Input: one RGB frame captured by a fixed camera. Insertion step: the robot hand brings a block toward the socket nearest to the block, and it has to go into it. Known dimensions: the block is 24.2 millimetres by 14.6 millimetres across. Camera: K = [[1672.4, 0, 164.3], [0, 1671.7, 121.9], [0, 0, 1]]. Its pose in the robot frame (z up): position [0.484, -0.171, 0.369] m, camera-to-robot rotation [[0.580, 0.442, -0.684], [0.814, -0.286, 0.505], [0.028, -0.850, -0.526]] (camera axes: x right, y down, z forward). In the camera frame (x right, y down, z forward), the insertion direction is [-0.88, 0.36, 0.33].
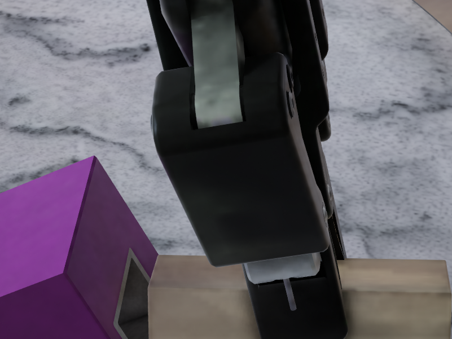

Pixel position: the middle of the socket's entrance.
(142,315)
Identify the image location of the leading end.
(153,296)
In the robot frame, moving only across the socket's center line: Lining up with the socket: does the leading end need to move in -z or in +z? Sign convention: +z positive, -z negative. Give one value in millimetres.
-3
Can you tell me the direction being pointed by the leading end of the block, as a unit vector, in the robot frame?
[-0.65, -0.76, -0.07]
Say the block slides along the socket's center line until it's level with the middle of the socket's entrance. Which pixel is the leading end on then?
(135,303)
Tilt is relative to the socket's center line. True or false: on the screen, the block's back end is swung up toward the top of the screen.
False
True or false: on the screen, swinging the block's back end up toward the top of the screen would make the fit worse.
False
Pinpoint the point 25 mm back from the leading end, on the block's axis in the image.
(250,298)
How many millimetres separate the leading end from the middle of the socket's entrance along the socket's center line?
5 mm
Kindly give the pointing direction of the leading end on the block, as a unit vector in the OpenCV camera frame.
[-0.99, -0.01, 0.10]
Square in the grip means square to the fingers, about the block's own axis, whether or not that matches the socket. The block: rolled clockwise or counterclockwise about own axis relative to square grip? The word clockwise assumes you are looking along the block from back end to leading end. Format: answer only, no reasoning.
clockwise
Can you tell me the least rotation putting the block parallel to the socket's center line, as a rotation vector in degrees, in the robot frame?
[20, -17, -1]
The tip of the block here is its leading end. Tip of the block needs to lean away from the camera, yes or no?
Yes
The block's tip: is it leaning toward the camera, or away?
toward
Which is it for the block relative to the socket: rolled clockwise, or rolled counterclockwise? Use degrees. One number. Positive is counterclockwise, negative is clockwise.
-16
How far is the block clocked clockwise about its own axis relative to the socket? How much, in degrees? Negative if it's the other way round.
16
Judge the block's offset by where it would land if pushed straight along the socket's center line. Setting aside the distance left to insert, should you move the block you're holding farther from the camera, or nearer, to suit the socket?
Farther
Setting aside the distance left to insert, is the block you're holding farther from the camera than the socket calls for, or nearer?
Nearer
